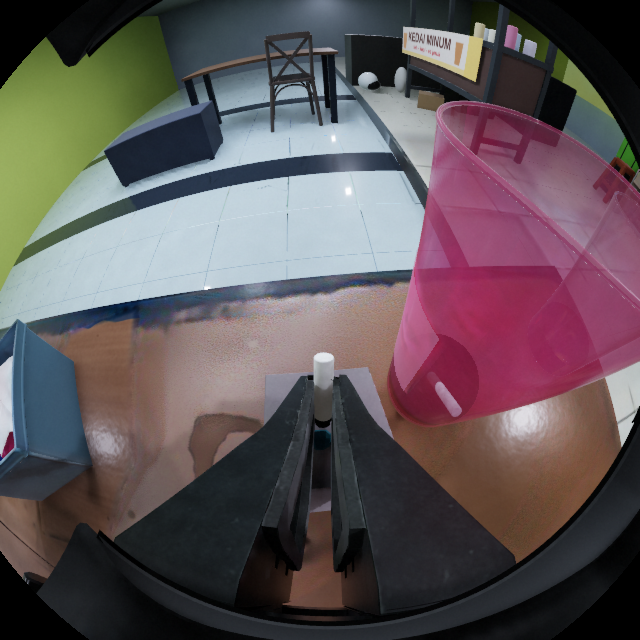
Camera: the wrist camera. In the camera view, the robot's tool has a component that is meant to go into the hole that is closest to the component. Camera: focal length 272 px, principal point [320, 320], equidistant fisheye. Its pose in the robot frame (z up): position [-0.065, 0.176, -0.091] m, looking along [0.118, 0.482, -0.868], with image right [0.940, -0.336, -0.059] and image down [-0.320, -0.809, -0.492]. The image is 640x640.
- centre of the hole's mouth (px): [320, 439]
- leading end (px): [322, 426]
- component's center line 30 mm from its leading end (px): [323, 357]
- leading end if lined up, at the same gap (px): [321, 430]
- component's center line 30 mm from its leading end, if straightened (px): [324, 369]
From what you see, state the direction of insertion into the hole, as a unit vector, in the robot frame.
[-0.21, -0.41, -0.89]
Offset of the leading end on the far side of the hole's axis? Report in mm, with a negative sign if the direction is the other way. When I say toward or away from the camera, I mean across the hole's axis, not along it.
1.8
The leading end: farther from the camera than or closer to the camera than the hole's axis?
farther
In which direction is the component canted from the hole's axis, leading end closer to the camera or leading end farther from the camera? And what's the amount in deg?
closer, 12.9°
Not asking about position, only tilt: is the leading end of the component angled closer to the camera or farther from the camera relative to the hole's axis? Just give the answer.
closer
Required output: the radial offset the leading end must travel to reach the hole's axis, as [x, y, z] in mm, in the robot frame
[-1.0, -1.4, 0.9]
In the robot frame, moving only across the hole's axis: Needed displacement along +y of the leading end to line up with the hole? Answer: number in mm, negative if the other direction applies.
-1.4
